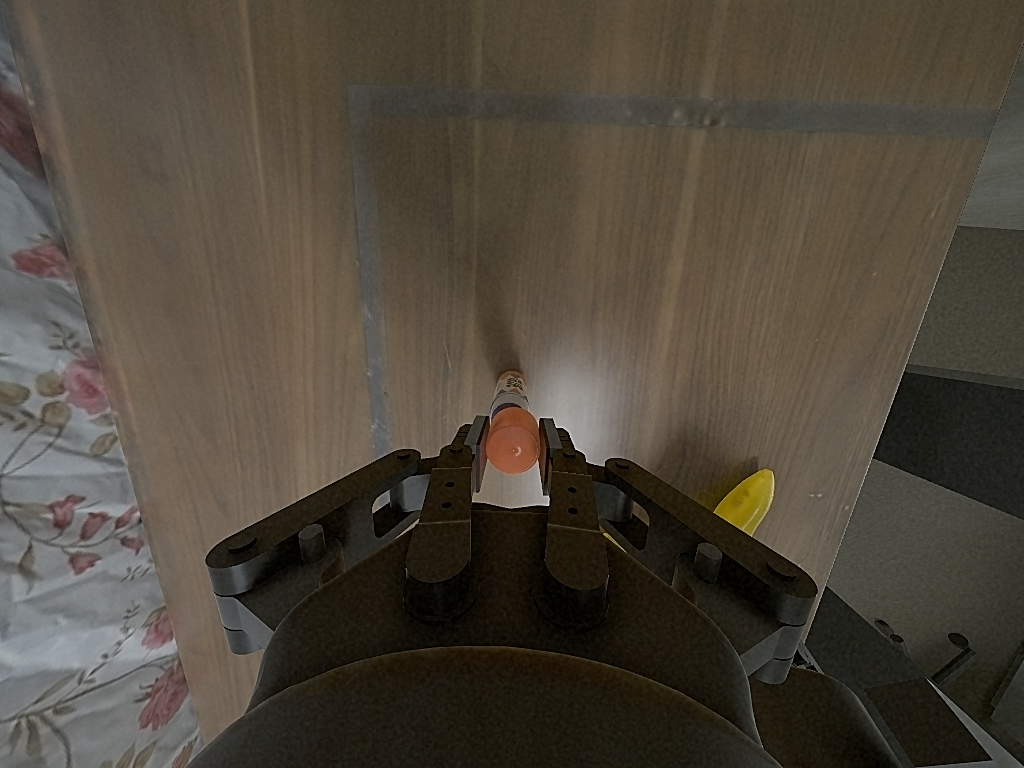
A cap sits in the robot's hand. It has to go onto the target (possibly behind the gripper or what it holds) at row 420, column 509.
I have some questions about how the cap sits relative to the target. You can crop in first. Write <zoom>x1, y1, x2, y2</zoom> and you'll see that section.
<zoom>450, 390, 550, 490</zoom>
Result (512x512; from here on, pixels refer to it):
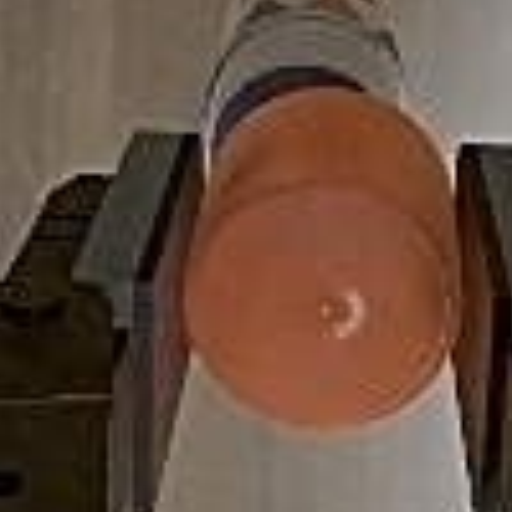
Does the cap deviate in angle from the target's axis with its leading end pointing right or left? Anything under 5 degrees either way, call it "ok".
ok
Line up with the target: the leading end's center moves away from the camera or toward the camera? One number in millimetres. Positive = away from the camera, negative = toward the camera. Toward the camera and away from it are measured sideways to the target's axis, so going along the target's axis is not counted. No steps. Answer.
1.9
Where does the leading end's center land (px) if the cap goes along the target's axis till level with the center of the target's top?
(330, 141)
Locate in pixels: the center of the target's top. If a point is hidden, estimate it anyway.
(303, 155)
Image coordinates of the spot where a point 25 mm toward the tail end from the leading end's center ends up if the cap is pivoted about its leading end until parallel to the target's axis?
(325, 309)
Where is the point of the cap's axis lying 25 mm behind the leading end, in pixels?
(322, 309)
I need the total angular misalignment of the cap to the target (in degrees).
1 degree
